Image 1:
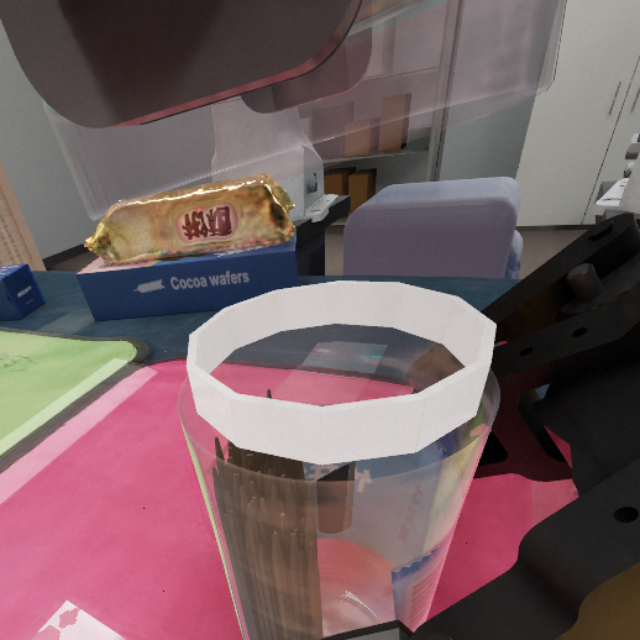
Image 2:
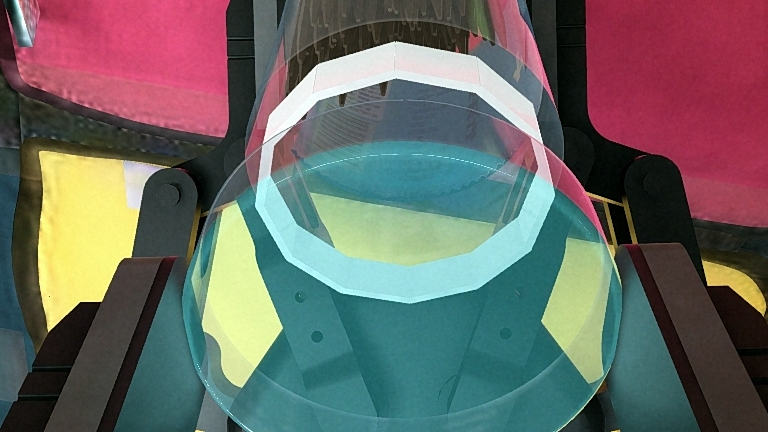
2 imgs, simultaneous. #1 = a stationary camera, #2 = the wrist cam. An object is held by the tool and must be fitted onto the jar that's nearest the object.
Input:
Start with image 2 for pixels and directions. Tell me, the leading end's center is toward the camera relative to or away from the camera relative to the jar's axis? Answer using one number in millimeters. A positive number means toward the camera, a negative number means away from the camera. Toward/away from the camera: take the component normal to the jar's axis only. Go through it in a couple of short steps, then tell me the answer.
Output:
Image 2: leading end at x=401, y=280, jar at x=403, y=201
Image 1: leading end at x=294, y=157, jar at x=330, y=328
Let g be the gap along the axis, d the offset away from image 2's camera, and s the offset to the right in image 2
s ≈ -0.3 mm
In image 2 it looks 10.8 mm out along the axis: 0.63 g + 0.77 d = 10.8
In image 1 it looks 21.1 mm out along the axis: 0.92 g - 0.04 d + 0.38 s = 21.1
Solving: g = 22.9 mm, d = -4.7 mm
So: 4.7
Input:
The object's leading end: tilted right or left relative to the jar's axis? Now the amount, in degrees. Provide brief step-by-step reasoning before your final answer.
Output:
Leading end at x=401, y=280
10 mm back along its center line: x=401, y=330
If it were straight, that would be at x=400, y=336
The difference has a component of 0.8 px right
At about 7.92 px/mm, that's 0.8 / 7.92 = 0.1 mm
Its rear end leans asin(0.1 / 10) = 1° that way, so its leading end points left
So: left, 1°
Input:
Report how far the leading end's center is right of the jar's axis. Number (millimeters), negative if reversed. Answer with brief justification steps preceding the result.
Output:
Leading end at x=401, y=280, jar at x=403, y=201
Gap along the axis ≈ 22.8 mm
Pushed straight on, it lands at x=401, y=178
Its miss has a component of 1.7 px left
Scale that way ≈ 6.26 px/mm
Offset = 1.7 / 6.26 = 0.3 mm
So: -0.3
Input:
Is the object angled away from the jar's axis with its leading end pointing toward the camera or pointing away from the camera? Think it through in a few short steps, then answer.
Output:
If it were straight, the object would be seen about 45° from end-on
It's seen about 38° from end-on
Its rear end leans 45 - 38 = 7° toward the camera, so its leading end points away from the camera
So: away
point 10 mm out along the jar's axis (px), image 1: x=331, y=262
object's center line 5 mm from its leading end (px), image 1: x=288, y=107
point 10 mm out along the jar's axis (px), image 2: x=403, y=243
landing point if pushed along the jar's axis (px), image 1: x=301, y=330
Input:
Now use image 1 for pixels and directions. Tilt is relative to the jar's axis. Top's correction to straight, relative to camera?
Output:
2° toward the camera.
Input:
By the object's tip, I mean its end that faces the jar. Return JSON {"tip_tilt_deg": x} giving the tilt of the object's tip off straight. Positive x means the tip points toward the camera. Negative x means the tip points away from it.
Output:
{"tip_tilt_deg": 2}
